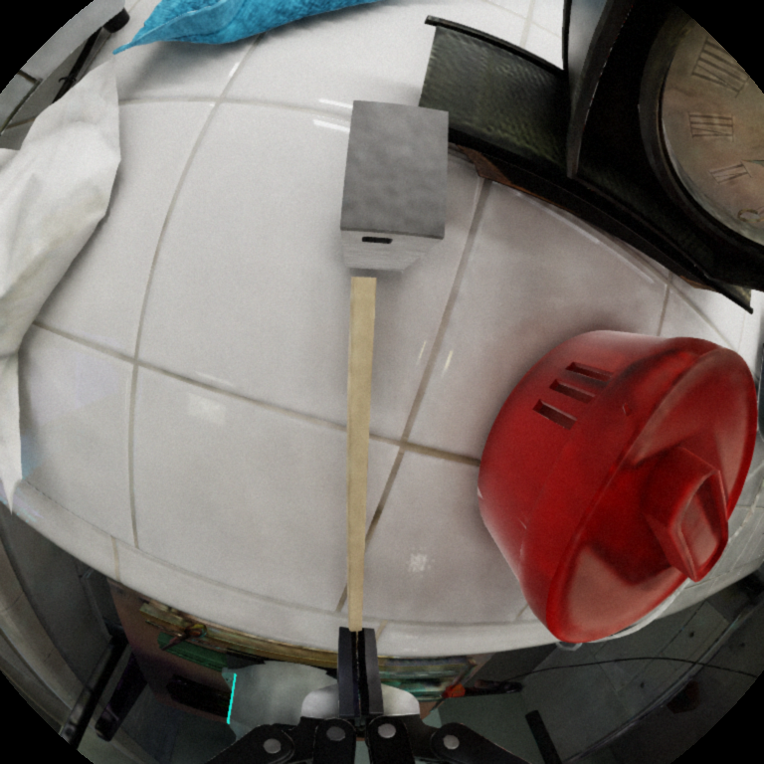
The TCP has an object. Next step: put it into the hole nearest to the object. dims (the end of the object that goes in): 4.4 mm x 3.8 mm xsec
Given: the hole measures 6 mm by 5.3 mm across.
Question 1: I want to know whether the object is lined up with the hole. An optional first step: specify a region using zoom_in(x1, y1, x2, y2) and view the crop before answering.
zoom_in(250, 170, 520, 440)
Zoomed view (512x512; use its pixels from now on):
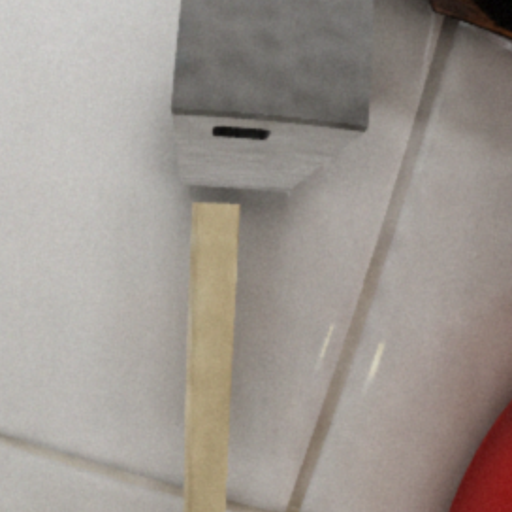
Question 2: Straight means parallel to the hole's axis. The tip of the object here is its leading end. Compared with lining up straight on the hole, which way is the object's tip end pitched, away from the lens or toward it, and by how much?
Toward the lens, 7°
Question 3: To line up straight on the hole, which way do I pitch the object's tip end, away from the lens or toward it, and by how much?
Away from the lens, 7°
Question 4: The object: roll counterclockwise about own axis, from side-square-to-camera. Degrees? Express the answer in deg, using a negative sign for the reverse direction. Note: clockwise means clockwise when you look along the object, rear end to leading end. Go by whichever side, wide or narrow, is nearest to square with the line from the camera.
-12
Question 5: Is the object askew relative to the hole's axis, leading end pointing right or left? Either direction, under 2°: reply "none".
none
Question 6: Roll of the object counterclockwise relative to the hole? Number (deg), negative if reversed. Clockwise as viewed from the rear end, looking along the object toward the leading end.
-10
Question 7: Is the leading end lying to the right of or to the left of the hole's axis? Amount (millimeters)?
2.1 mm left
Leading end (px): [216, 203]
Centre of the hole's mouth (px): [241, 133]
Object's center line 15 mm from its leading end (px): [209, 347]
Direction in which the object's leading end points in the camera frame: [0.06, -0.94, -0.33]
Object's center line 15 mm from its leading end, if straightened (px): [206, 350]
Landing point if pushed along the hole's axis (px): [221, 126]
